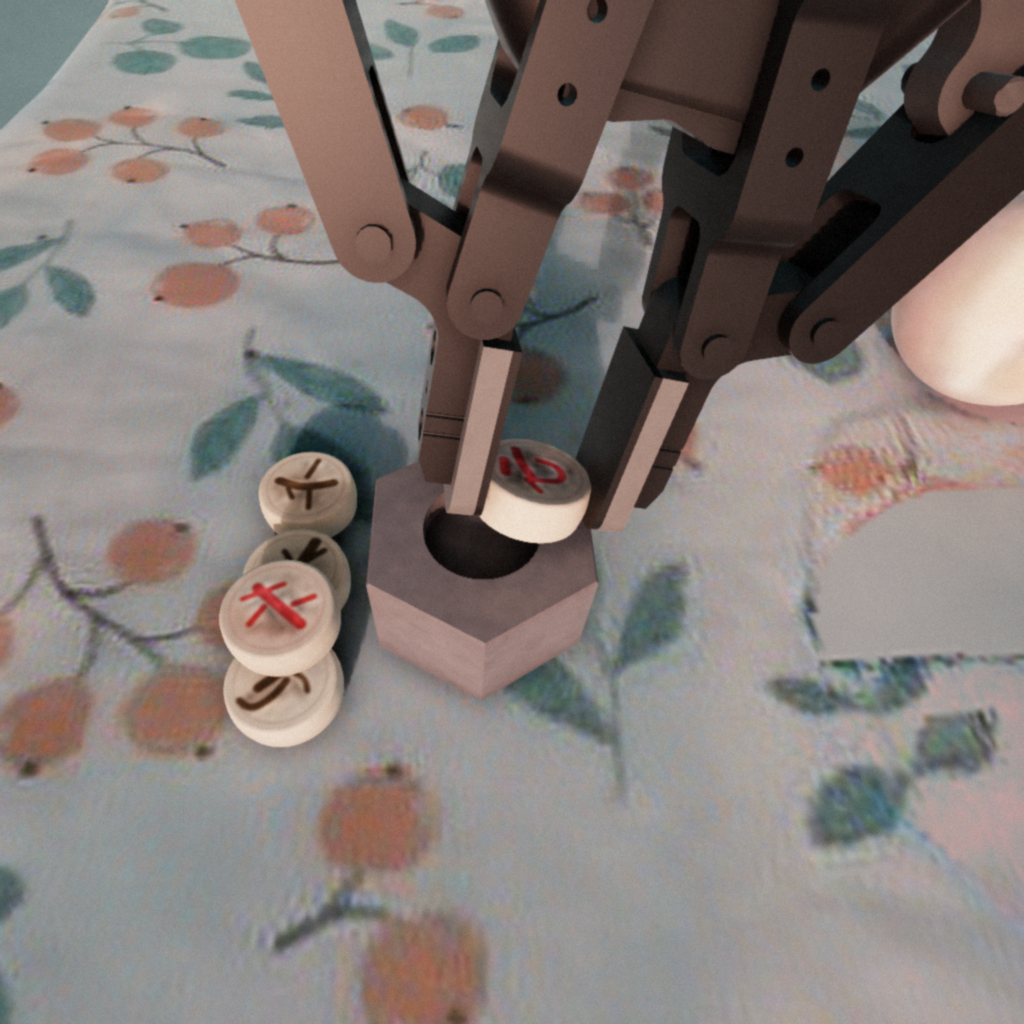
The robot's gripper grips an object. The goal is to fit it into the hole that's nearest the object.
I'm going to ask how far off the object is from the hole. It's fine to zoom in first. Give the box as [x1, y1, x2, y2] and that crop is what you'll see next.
[380, 360, 690, 670]
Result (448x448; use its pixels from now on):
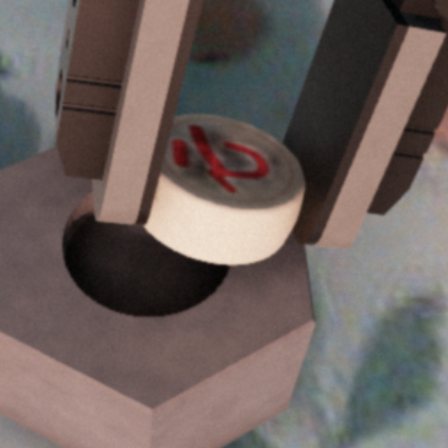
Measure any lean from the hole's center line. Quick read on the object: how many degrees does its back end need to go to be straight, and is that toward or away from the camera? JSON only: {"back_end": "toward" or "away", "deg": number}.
{"back_end": "toward", "deg": 17}
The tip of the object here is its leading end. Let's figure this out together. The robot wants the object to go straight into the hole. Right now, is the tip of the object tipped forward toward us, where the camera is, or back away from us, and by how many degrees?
Forward toward us, 17 degrees.
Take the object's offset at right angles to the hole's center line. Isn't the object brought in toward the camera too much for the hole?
No
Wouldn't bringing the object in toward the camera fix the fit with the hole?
Yes
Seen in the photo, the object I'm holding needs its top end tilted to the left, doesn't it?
Yes
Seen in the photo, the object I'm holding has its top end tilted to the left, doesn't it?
No
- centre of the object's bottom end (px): (209, 212)
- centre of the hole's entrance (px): (148, 242)
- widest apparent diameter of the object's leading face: 162 px
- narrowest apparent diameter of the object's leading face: 95 px
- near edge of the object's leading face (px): (210, 265)
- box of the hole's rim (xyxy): [62, 175, 232, 316]
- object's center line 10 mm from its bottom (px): (226, 159)
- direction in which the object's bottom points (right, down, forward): [-0.24, 0.77, 0.60]
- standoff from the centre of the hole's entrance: 5.0 mm
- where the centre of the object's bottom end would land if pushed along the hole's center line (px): (206, 231)
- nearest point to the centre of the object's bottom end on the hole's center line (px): (149, 223)
